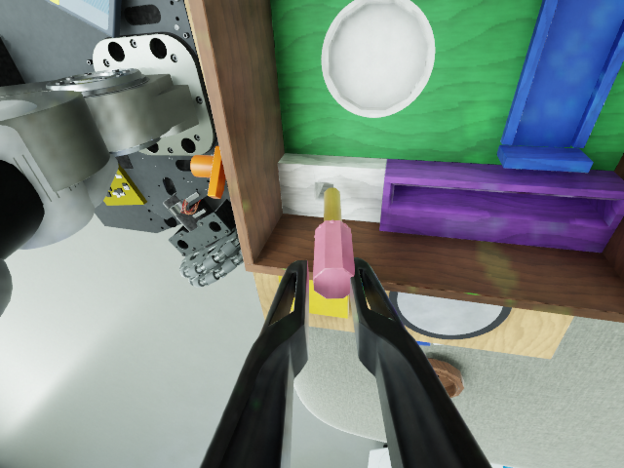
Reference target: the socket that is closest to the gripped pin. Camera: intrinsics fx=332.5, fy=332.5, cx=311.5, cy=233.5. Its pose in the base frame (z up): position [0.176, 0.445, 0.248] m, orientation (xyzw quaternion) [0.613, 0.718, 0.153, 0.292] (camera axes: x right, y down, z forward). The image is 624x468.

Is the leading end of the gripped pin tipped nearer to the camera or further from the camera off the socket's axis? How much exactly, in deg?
Further, 5°
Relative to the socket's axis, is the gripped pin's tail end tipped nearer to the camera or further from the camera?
Nearer
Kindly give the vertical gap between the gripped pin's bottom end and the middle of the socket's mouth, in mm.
9 mm
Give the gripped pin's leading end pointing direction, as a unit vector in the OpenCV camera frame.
[0.04, -0.58, 0.82]
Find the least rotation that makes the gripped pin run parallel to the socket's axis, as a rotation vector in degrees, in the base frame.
[11, 2, 0]
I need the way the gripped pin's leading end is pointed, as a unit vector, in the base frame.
[0.04, -0.19, -0.98]
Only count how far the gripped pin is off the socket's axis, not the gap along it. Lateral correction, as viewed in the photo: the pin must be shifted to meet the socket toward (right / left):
Left
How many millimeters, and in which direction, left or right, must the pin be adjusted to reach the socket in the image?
2 mm, left
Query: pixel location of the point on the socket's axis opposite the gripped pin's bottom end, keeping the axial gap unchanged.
[320, 202]
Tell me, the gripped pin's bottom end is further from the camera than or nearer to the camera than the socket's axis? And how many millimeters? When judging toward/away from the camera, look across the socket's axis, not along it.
Nearer, 7 mm
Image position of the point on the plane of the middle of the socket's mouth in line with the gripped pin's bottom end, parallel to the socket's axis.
[335, 181]
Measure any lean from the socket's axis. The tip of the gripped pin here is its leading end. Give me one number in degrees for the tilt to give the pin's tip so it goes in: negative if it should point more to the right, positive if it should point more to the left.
-10°
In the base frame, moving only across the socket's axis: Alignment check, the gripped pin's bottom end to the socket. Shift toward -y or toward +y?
-y
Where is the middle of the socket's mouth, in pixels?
[325, 192]
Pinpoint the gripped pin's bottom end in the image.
[332, 191]
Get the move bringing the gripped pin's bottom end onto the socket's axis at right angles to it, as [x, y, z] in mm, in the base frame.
[6.1, -4.0, 0.0]
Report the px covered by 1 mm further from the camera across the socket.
2.0
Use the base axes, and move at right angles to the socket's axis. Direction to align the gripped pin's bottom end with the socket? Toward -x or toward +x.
+x
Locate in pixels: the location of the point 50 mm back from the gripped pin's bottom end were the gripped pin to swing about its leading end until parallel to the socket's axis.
[297, 279]
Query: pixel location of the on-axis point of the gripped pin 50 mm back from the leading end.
[334, 279]
